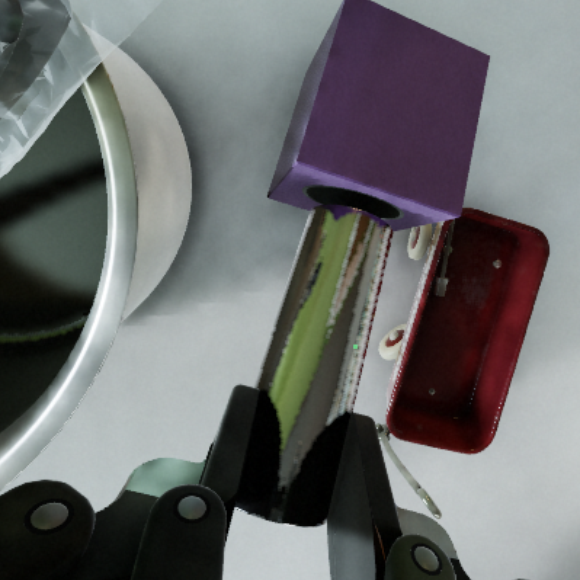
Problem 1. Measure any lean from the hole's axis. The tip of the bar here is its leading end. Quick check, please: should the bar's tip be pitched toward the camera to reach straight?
Yes
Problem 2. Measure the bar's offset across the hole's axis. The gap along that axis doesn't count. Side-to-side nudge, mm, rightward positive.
-1.2 mm
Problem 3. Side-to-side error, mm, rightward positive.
1.2 mm
